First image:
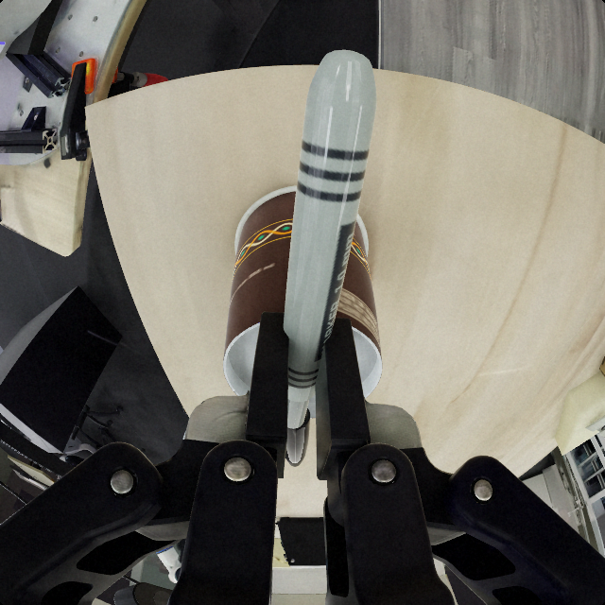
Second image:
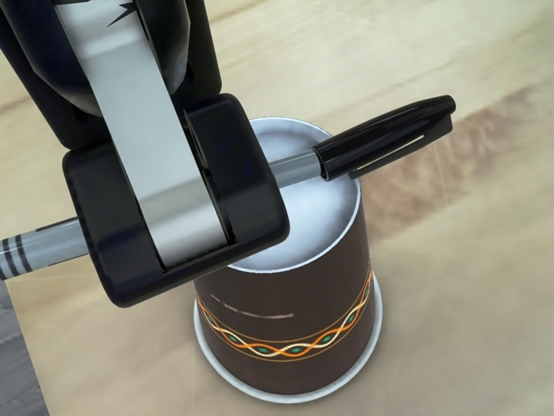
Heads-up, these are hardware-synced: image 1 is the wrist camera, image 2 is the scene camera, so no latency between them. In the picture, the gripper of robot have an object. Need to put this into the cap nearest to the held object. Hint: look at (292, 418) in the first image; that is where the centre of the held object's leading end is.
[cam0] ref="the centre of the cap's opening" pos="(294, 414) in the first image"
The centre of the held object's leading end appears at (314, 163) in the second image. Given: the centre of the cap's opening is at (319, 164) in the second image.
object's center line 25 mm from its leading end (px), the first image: (297, 387)
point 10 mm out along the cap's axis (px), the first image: (294, 400)
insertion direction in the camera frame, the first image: [-0.02, 0.81, 0.59]
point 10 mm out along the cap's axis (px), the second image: (291, 177)
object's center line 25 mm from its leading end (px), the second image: (241, 186)
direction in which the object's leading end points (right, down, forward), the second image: [0.92, -0.30, 0.24]
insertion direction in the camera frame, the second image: [0.89, -0.42, 0.17]
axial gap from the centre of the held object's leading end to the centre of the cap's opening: 1.9 mm
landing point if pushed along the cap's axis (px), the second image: (320, 160)
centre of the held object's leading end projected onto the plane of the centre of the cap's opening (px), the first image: (292, 420)
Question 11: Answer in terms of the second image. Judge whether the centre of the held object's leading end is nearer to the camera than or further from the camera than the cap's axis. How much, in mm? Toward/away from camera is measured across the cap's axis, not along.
3.0 mm nearer
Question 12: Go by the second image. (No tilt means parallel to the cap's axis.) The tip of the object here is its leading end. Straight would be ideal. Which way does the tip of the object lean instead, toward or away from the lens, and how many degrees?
Away from the lens, 4°
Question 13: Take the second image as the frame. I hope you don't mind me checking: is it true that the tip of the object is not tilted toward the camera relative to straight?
Yes
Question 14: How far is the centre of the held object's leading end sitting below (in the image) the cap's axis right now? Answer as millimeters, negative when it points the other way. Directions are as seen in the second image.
-1.1
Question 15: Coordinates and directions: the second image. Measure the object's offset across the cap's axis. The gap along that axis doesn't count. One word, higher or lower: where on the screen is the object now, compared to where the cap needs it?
higher
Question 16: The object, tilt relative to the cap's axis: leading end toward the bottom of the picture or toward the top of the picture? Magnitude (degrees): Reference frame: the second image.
7 deg down
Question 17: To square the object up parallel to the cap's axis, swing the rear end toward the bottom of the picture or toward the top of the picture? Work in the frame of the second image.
down
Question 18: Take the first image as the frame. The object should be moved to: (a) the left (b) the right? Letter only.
b
